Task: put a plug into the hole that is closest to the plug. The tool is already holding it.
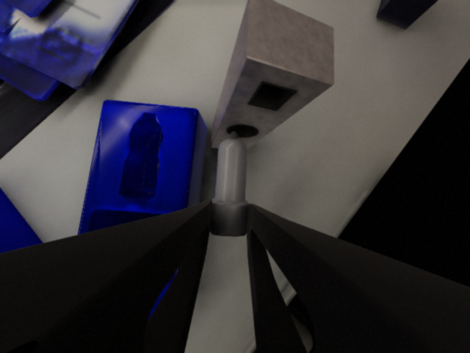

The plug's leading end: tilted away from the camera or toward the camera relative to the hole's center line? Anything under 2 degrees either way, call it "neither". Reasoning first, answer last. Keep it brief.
If it were straight, the plug would be seen about 67° from end-on
It's seen about 72° from end-on
Its rear end leans 72 - 67 = 5° away from the camera, so its leading end points toward the camera
Answer: Toward
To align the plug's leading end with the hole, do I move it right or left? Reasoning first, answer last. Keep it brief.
Leading end at (234, 131), hole at (242, 131)
Gap along the axis ≈ 3.4 mm
Pushed straight in, it lands at (234, 126)
Its miss has a component of 8.2 px left
Scale that way ≈ 1.53 px/mm
Offset = 8.2 / 1.53 = 5.4 mm
Answer: Right
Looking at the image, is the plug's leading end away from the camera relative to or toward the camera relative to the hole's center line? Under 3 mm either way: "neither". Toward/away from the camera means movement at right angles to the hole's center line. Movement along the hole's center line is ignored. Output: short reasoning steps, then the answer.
Leading end at (234, 131), hole at (242, 131)
Gap along the axis ≈ 3.4 mm
Pushed straight in, it lands at (234, 126)
Its miss has a component of 4.9 px toward the camera
Scale that way ≈ 0.65 px/mm
Offset = 4.9 / 0.65 = 7.5 mm
Answer: Toward
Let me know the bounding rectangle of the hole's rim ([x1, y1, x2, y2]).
[228, 125, 256, 137]
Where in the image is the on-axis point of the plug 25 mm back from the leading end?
(231, 171)
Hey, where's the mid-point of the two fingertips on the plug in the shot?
(229, 212)
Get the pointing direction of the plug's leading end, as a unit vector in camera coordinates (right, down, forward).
[0.06, -1.00, 0.02]
